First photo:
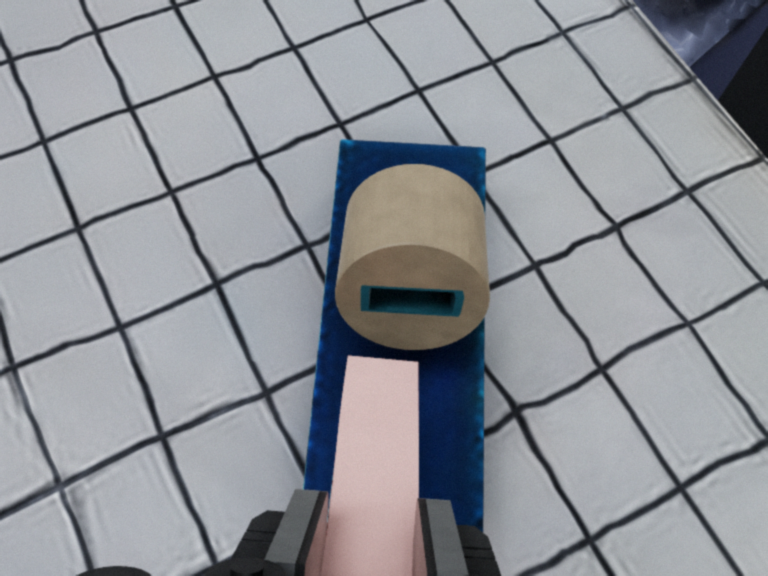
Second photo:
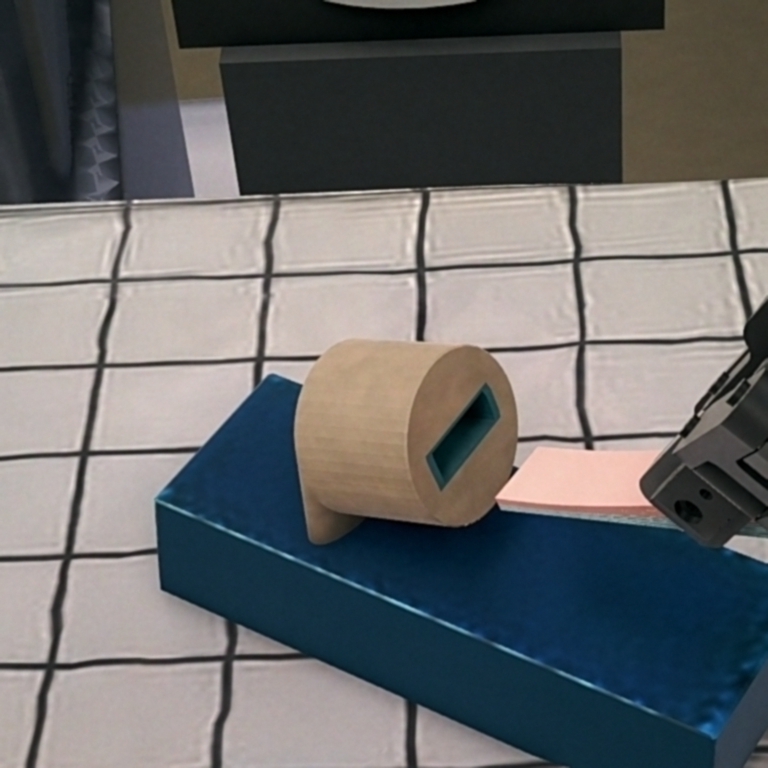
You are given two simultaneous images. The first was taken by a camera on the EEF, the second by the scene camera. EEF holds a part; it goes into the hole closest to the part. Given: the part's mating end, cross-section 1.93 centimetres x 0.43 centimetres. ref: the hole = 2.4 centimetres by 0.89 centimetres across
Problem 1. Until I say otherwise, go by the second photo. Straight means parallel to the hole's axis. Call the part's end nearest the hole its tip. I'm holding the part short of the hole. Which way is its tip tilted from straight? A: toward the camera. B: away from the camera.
B

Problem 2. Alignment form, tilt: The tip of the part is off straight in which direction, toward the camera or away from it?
The tip is off straight by 3° away from the camera.

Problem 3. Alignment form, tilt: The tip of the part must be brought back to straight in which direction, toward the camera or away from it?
The tip must be brought back 3° toward the camera.

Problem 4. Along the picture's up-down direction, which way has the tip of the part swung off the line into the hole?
Downward

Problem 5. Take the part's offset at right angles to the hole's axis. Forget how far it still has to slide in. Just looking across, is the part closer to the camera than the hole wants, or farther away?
closer

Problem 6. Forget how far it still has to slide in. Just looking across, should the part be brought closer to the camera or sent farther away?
farther away

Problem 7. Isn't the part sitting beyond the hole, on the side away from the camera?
No

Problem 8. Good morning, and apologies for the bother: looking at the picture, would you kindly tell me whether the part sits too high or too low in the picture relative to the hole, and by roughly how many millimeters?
Too low, by 8.6 mm
